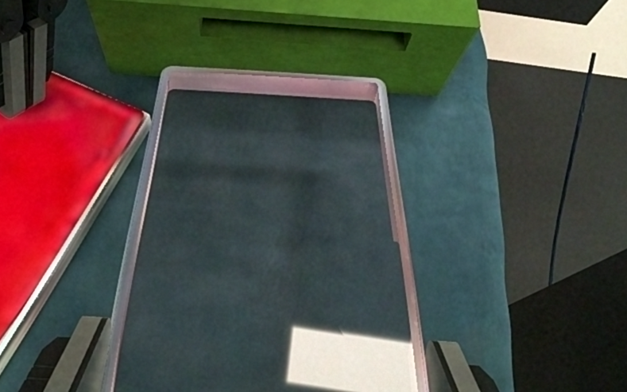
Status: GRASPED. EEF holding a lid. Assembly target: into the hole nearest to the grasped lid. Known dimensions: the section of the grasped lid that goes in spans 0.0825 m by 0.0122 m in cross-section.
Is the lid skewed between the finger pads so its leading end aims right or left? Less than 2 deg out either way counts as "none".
none

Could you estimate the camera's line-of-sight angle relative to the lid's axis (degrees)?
48 deg

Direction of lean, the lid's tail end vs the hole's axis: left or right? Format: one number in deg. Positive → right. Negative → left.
1

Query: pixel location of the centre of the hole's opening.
(304, 34)

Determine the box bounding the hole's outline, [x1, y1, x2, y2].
[198, 16, 413, 51]

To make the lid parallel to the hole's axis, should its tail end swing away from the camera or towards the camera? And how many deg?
Away, 11 deg

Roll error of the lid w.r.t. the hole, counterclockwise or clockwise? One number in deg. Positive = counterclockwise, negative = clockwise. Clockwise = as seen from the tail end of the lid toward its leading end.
0

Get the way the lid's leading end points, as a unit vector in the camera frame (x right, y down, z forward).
[0.02, -0.74, 0.67]

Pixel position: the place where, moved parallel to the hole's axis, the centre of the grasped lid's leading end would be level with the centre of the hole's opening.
(276, 32)

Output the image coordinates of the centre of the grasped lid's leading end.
(273, 80)
